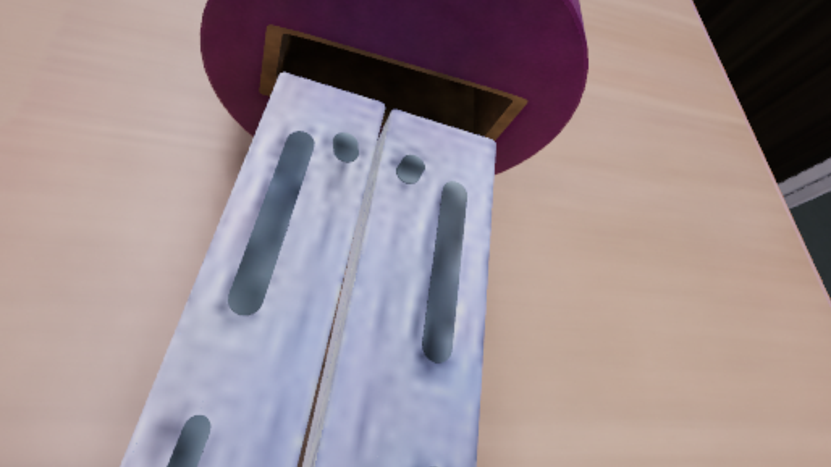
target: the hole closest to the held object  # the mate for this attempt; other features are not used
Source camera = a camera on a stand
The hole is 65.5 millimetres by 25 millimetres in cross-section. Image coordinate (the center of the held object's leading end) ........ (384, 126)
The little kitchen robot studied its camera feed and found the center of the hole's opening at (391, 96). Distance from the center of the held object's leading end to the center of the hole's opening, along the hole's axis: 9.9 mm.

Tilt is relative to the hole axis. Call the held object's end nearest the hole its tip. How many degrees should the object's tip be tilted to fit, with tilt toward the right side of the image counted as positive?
-5°
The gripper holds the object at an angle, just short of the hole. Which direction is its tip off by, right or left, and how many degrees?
Right, 5 degrees
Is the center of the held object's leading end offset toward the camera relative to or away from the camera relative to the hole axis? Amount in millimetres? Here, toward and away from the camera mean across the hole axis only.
away, 1.6 mm
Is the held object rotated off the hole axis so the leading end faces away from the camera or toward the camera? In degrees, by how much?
away, 2 degrees
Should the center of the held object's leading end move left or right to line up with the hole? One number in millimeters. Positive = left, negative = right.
-1.1
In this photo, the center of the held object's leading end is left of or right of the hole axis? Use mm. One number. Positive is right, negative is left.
-1.1
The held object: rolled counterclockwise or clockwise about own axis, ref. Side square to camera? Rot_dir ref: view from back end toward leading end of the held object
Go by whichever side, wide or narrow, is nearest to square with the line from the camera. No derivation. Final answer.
clockwise
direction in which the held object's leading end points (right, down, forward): [0.16, -0.82, 0.54]
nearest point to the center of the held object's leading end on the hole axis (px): (388, 123)
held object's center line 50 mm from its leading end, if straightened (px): (364, 299)
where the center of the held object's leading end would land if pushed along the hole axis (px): (387, 99)
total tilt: 5 degrees
